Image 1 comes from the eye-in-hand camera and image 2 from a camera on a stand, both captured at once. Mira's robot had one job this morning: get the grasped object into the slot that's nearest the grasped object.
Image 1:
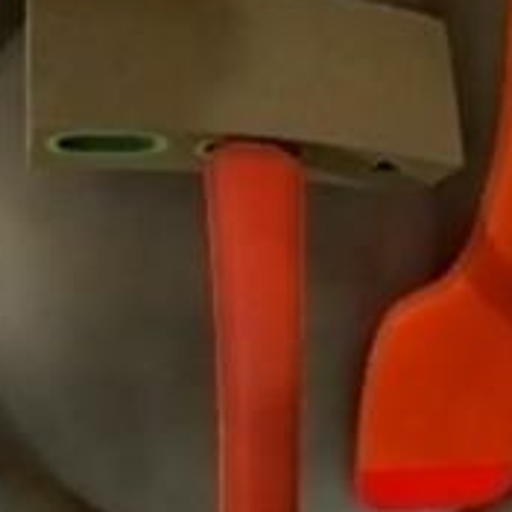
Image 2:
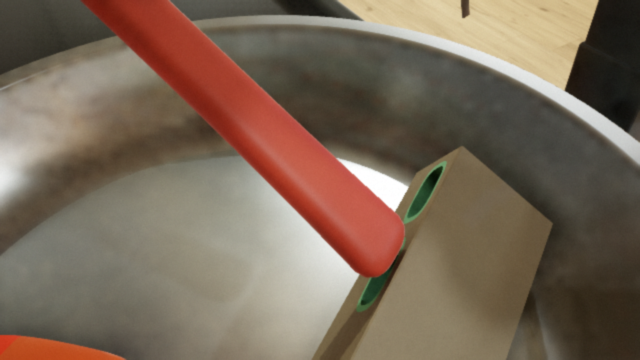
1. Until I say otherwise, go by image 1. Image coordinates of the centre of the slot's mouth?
(253, 151)
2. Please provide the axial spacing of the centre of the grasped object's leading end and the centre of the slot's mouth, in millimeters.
2.3 mm
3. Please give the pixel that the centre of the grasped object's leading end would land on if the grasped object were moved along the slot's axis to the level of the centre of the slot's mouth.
(252, 138)
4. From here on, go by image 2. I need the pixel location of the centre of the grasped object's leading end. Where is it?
(392, 257)
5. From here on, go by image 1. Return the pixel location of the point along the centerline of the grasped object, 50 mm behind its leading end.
(259, 373)
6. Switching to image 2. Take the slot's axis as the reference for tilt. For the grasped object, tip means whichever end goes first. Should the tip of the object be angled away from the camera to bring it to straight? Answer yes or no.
no
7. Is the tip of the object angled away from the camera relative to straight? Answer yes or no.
yes
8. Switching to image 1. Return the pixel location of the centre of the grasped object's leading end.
(253, 148)
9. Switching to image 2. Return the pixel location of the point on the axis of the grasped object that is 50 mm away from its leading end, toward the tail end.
(255, 125)
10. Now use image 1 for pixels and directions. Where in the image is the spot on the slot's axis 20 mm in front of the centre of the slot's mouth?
(257, 235)
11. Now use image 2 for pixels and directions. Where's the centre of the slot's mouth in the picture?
(381, 273)
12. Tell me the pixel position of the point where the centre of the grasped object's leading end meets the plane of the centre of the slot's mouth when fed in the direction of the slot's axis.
(398, 262)
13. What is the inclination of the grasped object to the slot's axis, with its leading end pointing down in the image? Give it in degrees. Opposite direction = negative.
4.8
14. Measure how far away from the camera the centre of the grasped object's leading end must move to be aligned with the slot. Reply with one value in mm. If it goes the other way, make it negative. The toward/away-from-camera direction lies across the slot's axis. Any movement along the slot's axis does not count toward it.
5.4
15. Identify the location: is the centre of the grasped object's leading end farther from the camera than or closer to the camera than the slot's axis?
Closer
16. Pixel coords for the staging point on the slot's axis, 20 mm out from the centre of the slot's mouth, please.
(325, 229)
